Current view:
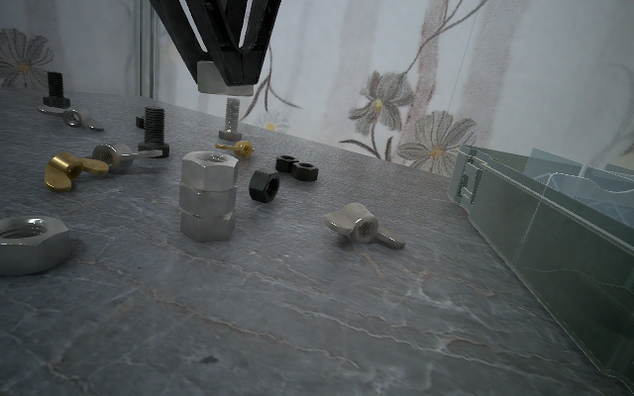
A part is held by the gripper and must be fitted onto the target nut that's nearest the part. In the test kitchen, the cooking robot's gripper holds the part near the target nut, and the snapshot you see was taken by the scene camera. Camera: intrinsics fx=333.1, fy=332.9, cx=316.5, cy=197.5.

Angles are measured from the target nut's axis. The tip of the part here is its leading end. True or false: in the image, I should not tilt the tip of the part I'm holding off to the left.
False

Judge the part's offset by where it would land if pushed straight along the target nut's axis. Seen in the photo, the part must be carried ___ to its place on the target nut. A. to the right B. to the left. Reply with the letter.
B

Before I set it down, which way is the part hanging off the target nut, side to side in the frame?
Right

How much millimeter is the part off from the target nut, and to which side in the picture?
4 mm to the right
